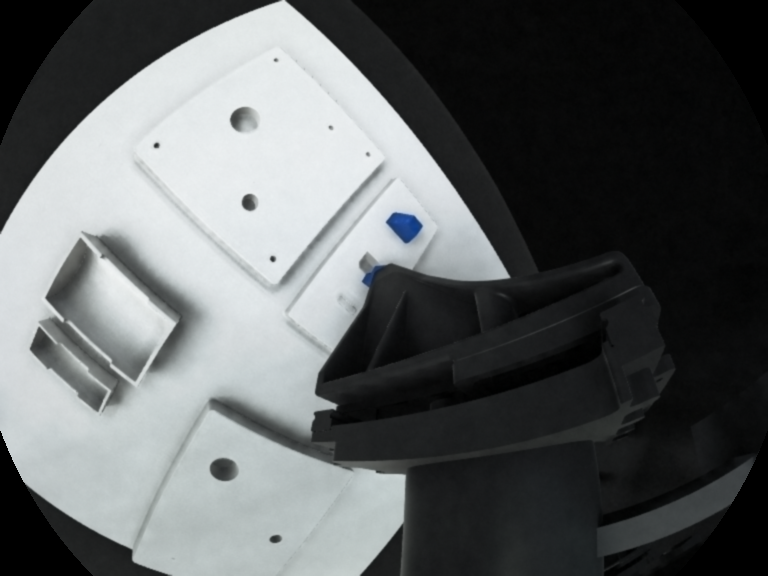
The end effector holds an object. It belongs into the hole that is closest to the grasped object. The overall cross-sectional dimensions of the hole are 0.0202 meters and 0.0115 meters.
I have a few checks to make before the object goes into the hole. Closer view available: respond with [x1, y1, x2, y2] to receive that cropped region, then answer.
[300, 230, 420, 350]
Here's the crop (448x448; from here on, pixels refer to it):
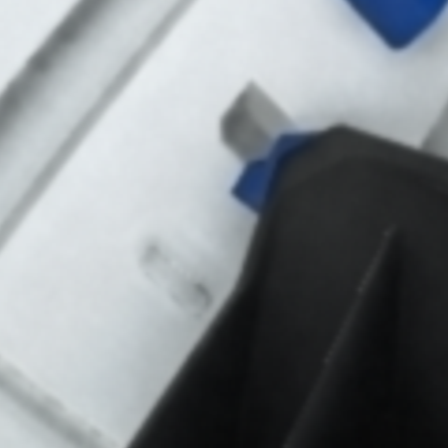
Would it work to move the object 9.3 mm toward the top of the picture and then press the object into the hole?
No. Swing the object's tail end 3.7 deg nearer to the camera, pivoting on its leading end. Roll it 5.5 deg clockwise, as seen from its tail end. Then make that move, and guide it straight in.
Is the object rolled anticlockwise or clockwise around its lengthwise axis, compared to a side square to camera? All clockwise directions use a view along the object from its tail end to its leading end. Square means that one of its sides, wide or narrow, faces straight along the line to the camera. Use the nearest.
Clockwise
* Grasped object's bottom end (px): [275, 201]
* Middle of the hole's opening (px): [273, 144]
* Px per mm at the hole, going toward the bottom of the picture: 6.1
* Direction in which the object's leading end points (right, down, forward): [-0.63, -0.03, 0.78]
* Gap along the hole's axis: 1.6 mm
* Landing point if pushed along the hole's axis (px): [270, 201]
